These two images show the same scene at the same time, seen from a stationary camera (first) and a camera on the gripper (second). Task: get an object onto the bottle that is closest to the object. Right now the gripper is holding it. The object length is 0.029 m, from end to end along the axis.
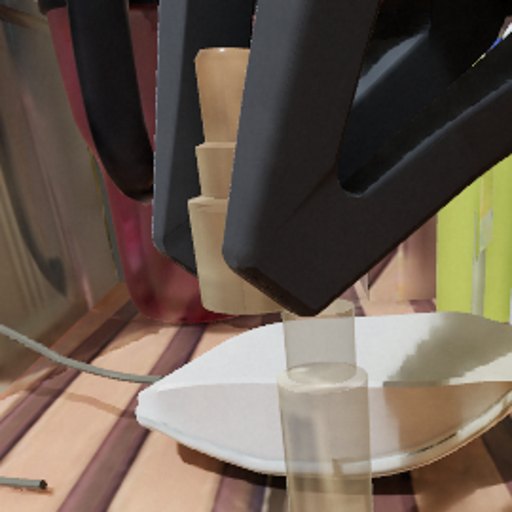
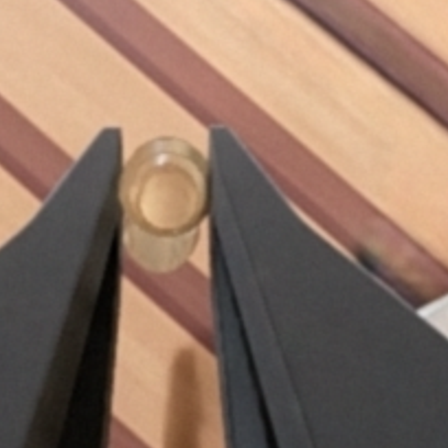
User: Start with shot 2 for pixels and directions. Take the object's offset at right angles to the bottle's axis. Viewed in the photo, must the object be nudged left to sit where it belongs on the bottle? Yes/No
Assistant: Yes
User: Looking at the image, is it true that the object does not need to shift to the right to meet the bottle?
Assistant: Yes
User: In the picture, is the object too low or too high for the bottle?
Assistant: It's too high in the picture.
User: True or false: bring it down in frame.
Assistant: True
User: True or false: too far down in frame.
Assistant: False
